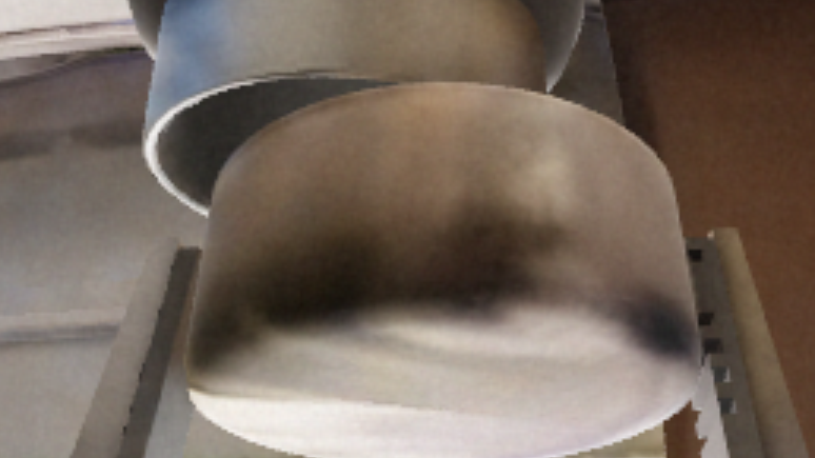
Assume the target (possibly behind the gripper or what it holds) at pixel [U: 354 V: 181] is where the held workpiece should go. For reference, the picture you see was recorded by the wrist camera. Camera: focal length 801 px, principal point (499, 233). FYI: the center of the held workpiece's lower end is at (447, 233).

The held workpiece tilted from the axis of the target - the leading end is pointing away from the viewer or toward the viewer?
Away

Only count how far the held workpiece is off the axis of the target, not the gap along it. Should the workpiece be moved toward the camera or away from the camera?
toward the camera

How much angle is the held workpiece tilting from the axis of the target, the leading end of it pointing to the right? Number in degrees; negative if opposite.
0

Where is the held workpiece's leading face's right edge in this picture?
(665, 239)

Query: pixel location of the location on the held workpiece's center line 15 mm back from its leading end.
(448, 324)

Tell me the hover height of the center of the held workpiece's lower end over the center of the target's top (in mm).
7.3 mm

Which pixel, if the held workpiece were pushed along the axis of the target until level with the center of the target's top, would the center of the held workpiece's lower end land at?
(447, 189)

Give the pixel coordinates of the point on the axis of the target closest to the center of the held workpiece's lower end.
(351, 226)
